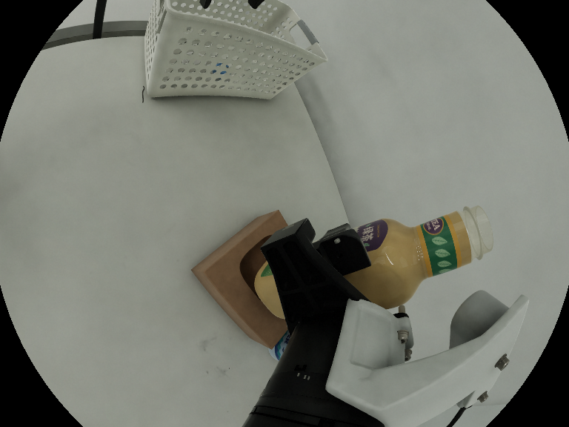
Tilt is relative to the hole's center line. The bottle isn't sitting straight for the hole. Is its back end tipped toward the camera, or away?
Away
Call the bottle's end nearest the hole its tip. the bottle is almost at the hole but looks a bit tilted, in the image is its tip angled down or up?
its tip is angled down.
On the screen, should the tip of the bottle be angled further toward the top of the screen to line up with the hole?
Yes
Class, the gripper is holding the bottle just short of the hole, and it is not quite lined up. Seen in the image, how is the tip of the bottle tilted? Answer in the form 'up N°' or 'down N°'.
down 11°
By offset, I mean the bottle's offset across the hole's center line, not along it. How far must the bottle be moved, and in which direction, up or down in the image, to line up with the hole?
17.9 mm up
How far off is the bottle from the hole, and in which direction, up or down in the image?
17.9 mm down
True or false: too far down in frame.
True
